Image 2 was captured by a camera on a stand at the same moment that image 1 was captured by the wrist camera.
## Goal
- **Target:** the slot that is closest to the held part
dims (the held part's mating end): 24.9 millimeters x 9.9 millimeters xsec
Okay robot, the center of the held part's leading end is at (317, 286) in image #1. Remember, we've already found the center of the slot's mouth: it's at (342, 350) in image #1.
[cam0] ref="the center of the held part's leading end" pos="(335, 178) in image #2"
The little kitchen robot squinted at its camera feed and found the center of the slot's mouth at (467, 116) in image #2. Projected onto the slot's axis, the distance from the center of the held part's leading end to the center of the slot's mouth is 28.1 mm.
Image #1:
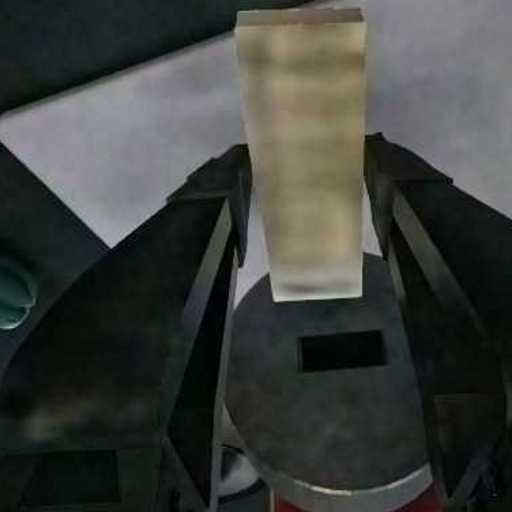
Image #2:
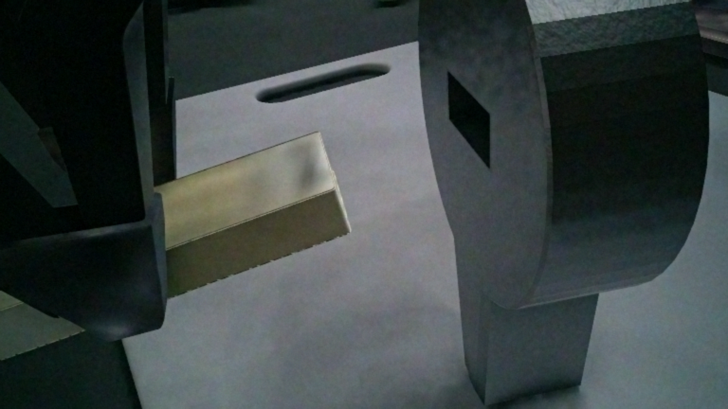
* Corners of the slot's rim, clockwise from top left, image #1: (299, 337), (380, 330), (387, 364), (301, 371)
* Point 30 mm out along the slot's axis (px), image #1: (341, 298)
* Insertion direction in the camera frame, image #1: [0.07, 0.74, 0.67]
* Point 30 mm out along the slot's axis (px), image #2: (317, 140)
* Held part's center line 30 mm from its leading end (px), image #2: (185, 230)
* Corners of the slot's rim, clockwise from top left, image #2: (447, 70), (489, 114), (489, 169), (449, 119)
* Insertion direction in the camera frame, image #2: [0.98, -0.17, 0.12]
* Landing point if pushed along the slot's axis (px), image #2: (477, 154)
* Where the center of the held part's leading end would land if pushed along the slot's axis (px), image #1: (320, 335)

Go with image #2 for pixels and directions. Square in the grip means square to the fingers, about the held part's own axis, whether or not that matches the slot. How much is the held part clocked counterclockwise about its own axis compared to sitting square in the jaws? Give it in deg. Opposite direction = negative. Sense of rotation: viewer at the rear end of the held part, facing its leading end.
0

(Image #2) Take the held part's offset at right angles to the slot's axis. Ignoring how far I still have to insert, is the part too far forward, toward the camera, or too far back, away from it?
It's too far forward.

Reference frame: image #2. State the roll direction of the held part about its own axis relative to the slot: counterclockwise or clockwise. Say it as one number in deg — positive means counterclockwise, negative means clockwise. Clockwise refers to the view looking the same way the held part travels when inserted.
-2

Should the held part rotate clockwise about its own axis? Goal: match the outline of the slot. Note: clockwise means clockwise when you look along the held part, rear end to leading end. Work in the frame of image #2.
No

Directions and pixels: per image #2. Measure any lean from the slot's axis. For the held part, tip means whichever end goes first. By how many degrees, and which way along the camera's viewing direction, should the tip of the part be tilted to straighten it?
6° away from the camera

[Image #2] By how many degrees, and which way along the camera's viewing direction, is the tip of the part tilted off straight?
6° toward the camera

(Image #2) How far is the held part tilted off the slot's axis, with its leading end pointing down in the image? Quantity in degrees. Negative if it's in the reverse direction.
-10

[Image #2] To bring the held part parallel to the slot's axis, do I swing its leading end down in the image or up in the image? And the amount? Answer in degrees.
Down, 10°

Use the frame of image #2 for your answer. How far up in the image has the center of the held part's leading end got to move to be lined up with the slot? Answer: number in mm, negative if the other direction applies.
8

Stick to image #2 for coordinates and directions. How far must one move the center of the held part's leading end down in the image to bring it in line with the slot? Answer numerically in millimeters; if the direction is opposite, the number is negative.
-8

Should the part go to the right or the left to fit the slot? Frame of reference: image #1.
It should go to the right.

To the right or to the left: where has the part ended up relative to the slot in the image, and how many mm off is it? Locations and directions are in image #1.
To the left, 7 mm

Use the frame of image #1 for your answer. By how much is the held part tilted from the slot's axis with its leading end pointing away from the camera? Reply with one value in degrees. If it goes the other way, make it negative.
-11
